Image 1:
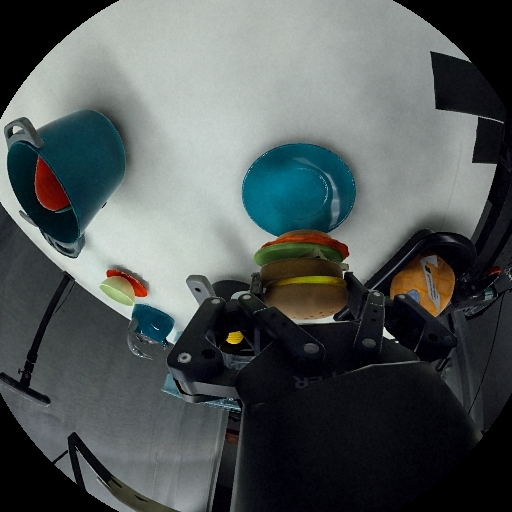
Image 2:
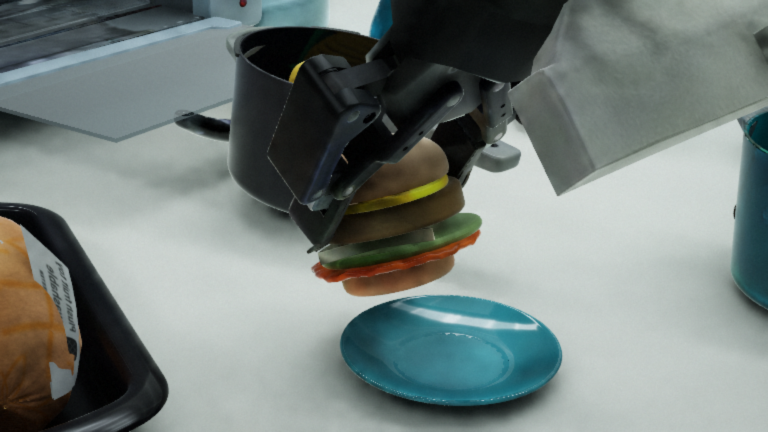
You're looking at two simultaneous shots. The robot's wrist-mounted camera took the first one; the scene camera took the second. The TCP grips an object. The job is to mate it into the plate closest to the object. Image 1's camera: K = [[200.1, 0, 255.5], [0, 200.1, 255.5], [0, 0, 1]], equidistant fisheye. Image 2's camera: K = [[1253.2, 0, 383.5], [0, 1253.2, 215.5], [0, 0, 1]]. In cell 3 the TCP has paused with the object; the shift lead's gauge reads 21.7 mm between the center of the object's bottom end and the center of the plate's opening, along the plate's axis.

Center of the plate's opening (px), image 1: [299, 199]
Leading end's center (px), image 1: [303, 241]
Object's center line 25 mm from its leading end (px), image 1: [304, 269]
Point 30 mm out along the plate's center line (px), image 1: [301, 221]
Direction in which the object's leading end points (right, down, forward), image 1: [0.03, -0.94, 0.34]
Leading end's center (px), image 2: [400, 280]
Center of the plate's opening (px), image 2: [451, 343]
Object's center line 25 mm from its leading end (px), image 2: [387, 228]
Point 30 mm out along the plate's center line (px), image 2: [454, 283]
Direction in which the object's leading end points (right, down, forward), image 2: [0.24, 0.96, 0.16]
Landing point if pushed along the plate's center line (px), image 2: [399, 323]
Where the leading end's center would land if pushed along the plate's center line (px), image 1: [302, 225]
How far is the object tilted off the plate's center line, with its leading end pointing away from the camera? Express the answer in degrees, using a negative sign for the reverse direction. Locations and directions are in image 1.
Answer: -20.2
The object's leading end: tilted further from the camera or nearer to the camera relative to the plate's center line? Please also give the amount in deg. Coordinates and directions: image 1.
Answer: 20.2 degrees nearer
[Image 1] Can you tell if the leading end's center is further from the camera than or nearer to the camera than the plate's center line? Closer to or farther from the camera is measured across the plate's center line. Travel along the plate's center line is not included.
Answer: Further
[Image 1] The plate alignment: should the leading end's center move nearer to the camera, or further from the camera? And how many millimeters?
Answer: 29.5 mm nearer
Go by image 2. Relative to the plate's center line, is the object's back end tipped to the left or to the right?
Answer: Left
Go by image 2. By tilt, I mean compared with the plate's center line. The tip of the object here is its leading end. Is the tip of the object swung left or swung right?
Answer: It's swung right.
